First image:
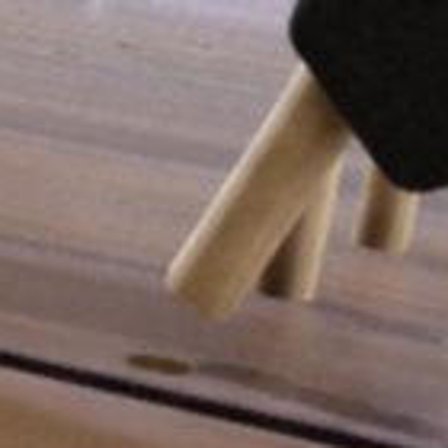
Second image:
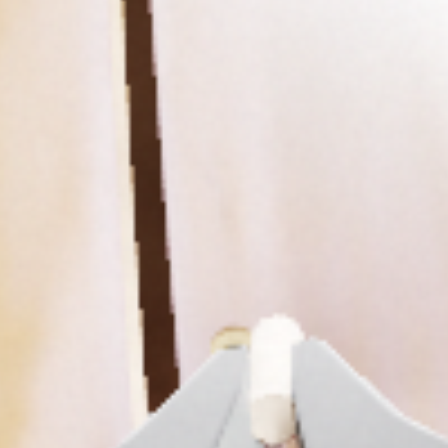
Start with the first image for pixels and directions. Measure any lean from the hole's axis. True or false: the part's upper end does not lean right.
false
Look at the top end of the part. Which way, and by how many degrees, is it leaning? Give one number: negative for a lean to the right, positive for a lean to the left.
-22°
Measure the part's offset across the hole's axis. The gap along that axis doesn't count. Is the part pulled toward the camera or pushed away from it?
pushed
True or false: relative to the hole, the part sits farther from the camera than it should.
True
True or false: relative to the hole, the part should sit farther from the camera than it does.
False
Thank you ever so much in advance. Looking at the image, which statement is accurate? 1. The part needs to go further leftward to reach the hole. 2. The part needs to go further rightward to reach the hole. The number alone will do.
1
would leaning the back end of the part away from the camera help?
yes
